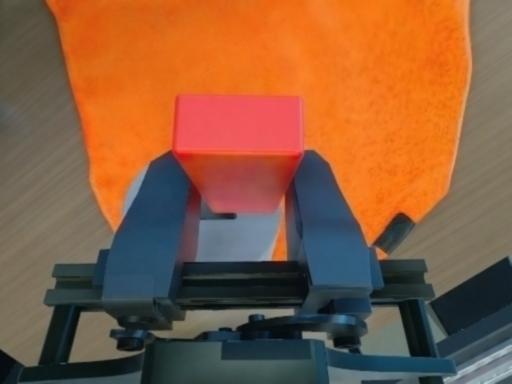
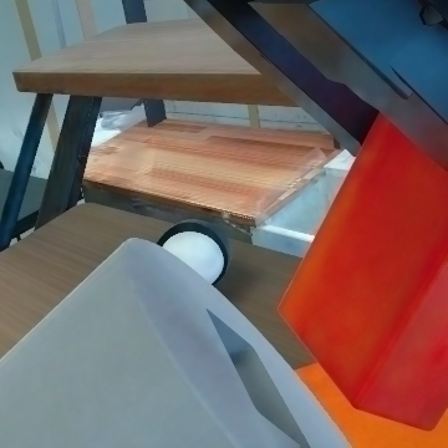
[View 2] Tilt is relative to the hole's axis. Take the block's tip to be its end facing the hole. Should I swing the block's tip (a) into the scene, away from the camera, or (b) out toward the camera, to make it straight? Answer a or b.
b
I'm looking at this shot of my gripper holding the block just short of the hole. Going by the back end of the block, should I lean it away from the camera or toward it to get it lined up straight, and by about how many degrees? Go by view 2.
Away from the camera, 13°
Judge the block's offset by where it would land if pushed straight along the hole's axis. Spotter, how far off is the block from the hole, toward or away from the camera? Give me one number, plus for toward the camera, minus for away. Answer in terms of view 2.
+20 mm
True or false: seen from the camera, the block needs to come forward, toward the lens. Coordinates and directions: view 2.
False
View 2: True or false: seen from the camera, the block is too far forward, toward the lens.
True
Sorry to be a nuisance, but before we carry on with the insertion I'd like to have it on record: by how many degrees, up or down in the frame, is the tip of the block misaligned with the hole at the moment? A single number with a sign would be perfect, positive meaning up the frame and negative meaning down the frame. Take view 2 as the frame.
-18°
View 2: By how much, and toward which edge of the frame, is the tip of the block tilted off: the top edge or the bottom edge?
18° toward the bottom edge
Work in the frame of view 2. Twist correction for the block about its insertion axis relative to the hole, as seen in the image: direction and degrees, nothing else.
counterclockwise 3°
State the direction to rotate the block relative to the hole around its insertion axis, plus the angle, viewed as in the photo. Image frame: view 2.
counterclockwise, 3°
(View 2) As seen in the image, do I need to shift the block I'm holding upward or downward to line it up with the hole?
upward
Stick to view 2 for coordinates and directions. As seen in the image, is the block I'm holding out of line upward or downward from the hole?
downward
